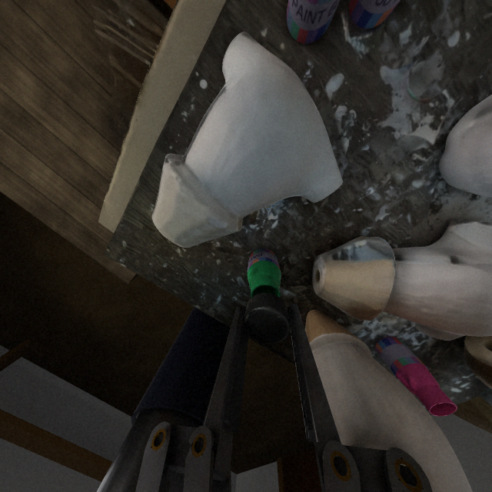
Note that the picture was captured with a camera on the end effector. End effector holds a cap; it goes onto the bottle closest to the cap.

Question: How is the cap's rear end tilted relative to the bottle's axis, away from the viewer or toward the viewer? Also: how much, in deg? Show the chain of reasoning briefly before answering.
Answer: If it were straight, the cap would be seen about 43° from end-on
It's seen about 42° from end-on
Its rear end leans 43 - 42 = 1° toward the viewer, so its leading end points away from the viewer
So: toward, 1°
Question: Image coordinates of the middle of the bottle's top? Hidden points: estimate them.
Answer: (265, 296)
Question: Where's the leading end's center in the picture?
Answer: (267, 310)
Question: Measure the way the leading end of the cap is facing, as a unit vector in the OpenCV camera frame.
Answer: [0.17, -0.32, 0.93]
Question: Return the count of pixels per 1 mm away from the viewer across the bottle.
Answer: 0.9
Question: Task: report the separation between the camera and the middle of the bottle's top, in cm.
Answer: 15.0 cm
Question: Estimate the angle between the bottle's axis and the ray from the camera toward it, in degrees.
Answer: 38°
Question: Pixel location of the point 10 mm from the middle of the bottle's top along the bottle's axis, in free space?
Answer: (266, 304)
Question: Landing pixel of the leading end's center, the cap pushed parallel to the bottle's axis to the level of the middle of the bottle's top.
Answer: (266, 298)
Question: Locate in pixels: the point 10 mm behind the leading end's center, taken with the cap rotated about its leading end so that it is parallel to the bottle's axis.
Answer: (267, 319)
